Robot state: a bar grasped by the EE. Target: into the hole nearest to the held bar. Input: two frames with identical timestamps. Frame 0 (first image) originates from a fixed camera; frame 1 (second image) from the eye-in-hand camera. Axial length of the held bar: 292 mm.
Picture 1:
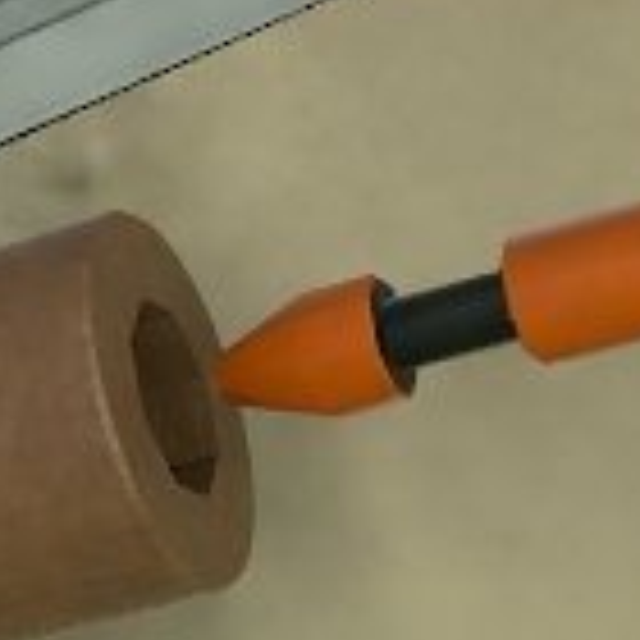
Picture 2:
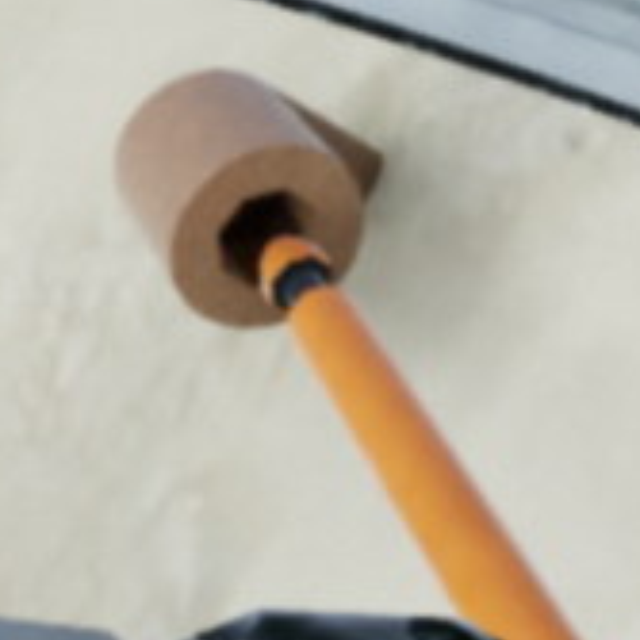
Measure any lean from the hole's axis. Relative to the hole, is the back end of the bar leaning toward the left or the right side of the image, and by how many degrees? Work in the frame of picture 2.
Toward the left side, 3 degrees

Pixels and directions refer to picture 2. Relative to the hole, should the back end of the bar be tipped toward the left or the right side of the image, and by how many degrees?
Toward the right side, 3 degrees

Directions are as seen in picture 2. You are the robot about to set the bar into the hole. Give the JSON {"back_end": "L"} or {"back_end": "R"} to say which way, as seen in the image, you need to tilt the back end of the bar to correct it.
{"back_end": "R"}
